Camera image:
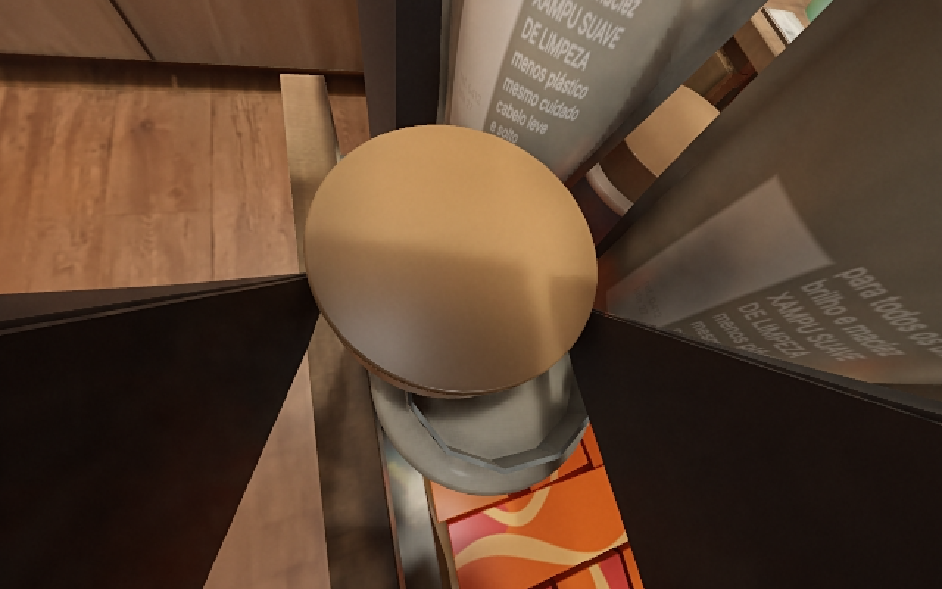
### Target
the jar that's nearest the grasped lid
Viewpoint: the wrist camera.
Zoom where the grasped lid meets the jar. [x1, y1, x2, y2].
[130, 39, 680, 589]
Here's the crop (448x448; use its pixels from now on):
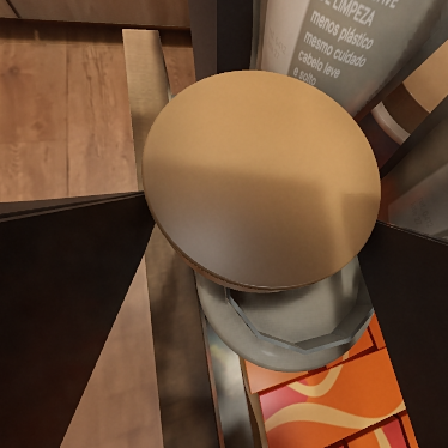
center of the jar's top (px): (307, 258)
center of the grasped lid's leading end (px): (263, 188)
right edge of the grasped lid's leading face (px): (353, 196)
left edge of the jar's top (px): (220, 255)
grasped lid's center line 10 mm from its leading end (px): (268, 176)
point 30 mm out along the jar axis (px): (340, 244)
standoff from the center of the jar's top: 11 mm
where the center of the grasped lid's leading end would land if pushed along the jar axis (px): (258, 198)

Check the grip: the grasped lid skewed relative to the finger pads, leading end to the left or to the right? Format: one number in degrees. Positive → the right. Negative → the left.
-1.1

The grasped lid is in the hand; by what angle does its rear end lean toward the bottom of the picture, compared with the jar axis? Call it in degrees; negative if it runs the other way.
-0.1

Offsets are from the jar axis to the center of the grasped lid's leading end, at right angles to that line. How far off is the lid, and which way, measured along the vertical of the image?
25 mm toward the top

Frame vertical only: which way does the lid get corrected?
Toward the bottom
